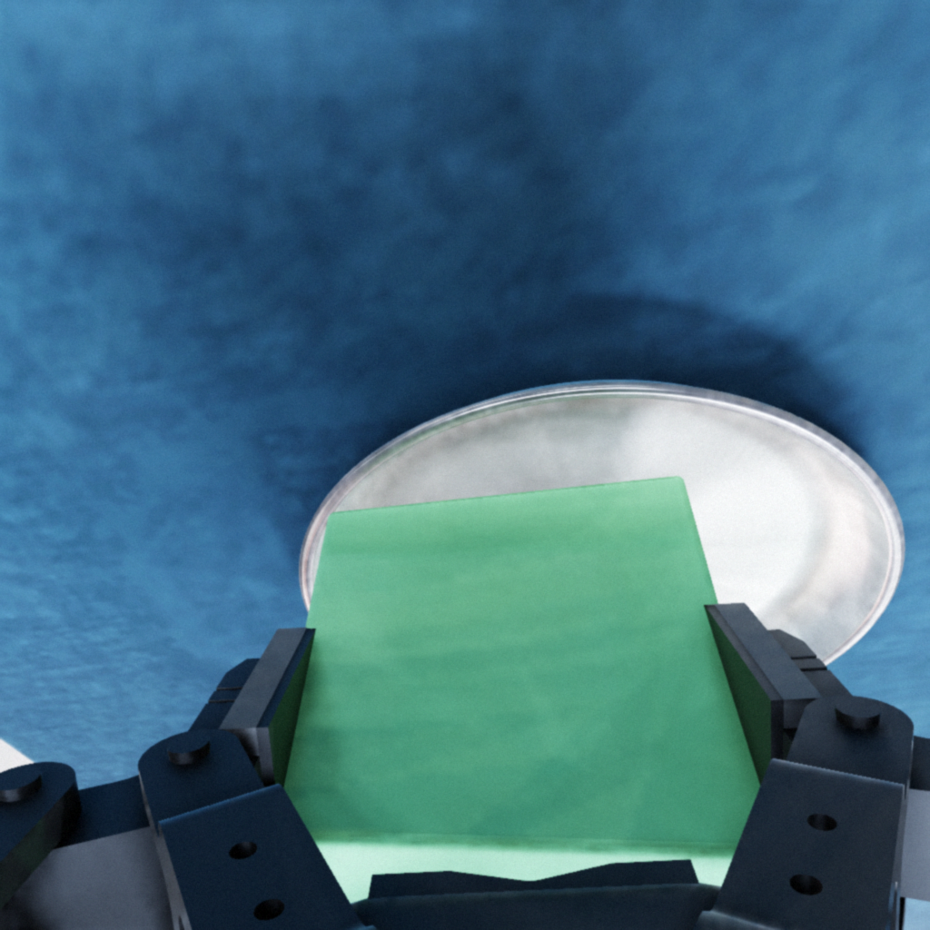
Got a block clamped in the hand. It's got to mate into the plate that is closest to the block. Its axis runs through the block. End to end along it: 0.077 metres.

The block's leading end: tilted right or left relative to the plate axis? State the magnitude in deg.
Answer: left, 4°
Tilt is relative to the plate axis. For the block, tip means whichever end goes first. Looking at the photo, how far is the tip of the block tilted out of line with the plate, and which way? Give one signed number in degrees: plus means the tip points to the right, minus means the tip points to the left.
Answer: -4°
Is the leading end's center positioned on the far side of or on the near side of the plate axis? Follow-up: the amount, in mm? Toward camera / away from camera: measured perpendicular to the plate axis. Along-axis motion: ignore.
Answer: near side, 19 mm
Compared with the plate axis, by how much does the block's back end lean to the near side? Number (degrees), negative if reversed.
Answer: 14
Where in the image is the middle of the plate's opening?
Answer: x=590, y=599
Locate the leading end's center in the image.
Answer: x=512, y=604
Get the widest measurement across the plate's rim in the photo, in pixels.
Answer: 573 px
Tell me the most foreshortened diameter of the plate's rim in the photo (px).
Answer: 321 px
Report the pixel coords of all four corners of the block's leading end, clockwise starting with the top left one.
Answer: x=323, y=508, x=682, y=472, x=672, y=686, x=370, y=714
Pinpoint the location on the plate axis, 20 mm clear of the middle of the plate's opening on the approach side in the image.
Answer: x=598, y=675
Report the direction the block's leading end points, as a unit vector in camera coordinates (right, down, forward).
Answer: [-0.04, -0.55, 0.84]
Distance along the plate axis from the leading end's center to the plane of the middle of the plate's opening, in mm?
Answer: 12 mm
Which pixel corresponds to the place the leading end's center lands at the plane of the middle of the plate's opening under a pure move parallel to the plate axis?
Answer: x=511, y=558
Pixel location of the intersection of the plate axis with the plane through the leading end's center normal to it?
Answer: x=595, y=645
